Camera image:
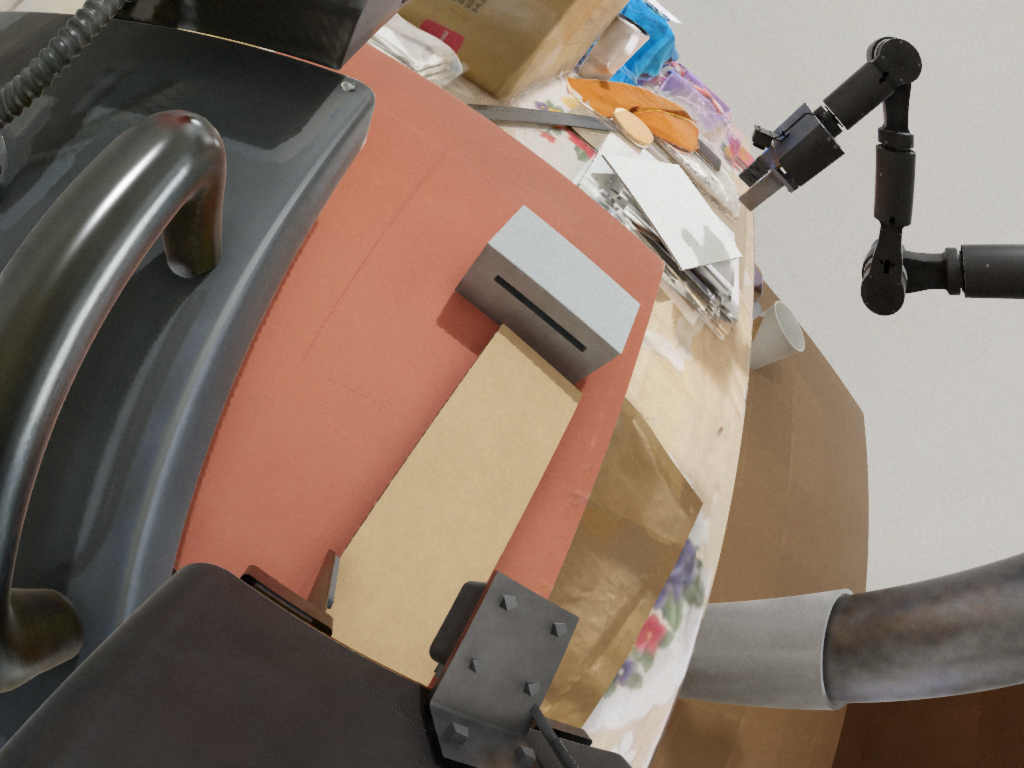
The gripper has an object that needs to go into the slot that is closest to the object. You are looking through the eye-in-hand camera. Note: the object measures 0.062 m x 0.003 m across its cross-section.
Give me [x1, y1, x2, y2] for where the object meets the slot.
[300, 238, 830, 768]
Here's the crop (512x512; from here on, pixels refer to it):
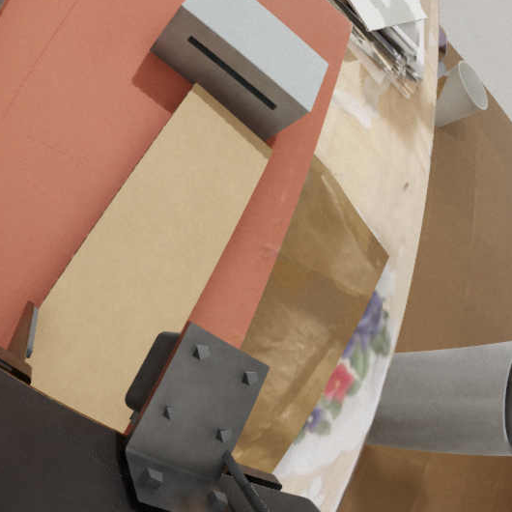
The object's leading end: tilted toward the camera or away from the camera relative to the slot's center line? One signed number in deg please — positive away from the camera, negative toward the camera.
-1.1
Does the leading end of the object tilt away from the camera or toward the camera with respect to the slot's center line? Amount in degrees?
toward, 1.1 deg
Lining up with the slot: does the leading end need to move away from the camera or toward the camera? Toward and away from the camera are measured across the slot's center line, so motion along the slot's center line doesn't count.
toward
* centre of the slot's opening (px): x=233, y=73
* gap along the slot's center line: 11 mm
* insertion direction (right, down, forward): [0.42, -0.70, 0.58]
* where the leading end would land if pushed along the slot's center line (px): x=241, y=106
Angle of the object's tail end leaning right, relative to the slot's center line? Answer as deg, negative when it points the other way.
-1.0
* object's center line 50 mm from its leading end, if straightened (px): x=198, y=182
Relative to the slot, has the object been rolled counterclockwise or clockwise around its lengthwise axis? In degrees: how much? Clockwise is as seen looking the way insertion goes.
clockwise, 3.1 deg
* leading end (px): x=234, y=118
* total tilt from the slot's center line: 1.5 deg
